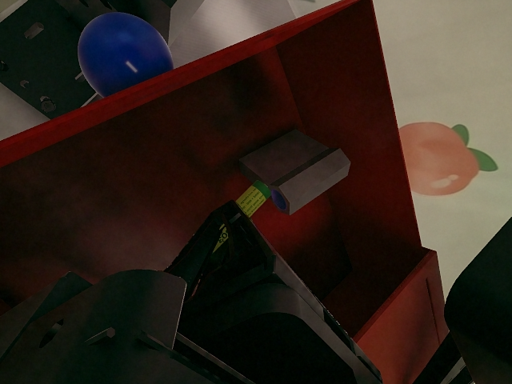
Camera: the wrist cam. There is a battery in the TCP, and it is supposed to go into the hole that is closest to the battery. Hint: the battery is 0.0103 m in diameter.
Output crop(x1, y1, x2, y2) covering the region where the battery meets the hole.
crop(220, 130, 320, 230)
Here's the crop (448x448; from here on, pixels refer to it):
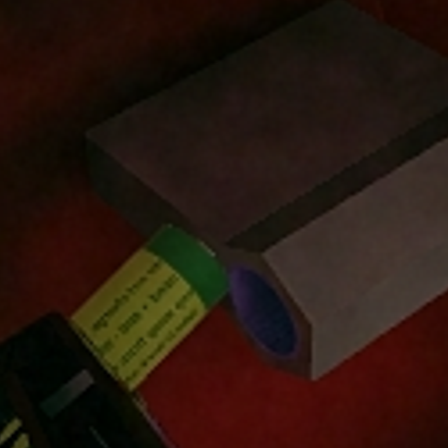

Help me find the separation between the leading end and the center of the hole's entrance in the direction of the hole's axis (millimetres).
2 mm

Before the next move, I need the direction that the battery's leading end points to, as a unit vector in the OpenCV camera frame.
[0.68, -0.69, 0.22]

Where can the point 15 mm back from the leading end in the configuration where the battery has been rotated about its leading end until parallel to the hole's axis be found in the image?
(95, 315)

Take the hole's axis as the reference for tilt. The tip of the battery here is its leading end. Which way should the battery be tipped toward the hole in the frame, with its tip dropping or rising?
dropping

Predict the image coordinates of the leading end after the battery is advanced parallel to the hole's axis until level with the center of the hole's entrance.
(216, 242)

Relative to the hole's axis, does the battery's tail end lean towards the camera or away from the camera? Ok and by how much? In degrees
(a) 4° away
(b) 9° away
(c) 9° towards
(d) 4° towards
b

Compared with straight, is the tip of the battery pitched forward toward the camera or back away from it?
The tip is pitched forward toward the camera.

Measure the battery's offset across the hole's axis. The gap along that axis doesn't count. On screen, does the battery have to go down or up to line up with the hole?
Down

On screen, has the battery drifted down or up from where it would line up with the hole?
Up

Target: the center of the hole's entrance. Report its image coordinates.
(262, 312)

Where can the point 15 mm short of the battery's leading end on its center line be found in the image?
(111, 343)

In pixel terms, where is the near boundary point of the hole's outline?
(282, 301)

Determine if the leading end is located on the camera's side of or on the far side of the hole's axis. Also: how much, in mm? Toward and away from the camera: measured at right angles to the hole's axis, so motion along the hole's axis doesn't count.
0 mm

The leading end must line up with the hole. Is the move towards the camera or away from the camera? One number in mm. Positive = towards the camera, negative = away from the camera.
0

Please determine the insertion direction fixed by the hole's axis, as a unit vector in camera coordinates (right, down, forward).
[0.79, -0.48, 0.37]

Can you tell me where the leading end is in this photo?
(204, 249)

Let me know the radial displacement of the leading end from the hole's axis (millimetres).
9 mm
